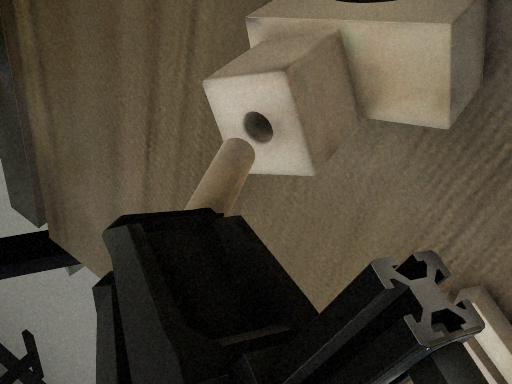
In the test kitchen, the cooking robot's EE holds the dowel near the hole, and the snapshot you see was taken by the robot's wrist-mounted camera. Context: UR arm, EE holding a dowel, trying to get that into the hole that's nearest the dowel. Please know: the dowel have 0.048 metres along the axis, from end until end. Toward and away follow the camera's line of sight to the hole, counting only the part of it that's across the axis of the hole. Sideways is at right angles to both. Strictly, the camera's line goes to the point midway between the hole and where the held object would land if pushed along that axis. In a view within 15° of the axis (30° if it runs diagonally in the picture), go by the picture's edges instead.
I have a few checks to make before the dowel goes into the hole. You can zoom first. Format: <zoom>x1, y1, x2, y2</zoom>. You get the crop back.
<zoom>90, 70, 280, 260</zoom>
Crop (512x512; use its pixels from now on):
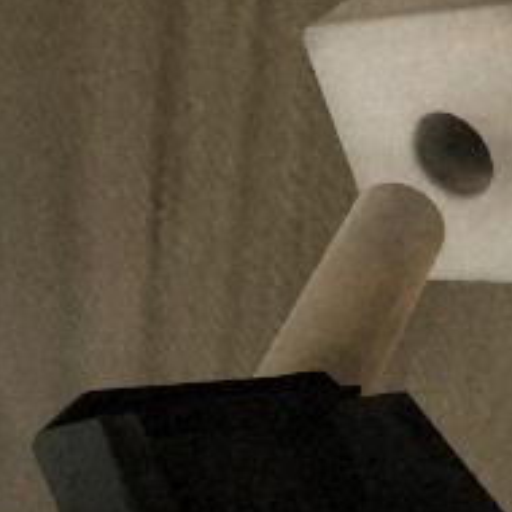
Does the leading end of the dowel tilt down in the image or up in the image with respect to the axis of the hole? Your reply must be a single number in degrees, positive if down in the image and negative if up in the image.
-13
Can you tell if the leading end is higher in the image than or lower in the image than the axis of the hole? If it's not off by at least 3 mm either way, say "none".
none
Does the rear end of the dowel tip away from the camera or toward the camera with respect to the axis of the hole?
Toward
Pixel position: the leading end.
(399, 222)
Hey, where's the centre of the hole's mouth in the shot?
(450, 157)
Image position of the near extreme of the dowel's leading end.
(428, 193)
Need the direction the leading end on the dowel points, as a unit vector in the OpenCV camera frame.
[0.25, -0.59, 0.77]
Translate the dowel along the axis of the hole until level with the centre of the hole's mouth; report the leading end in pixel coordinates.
(461, 169)
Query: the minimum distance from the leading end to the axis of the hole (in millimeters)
1.6 mm
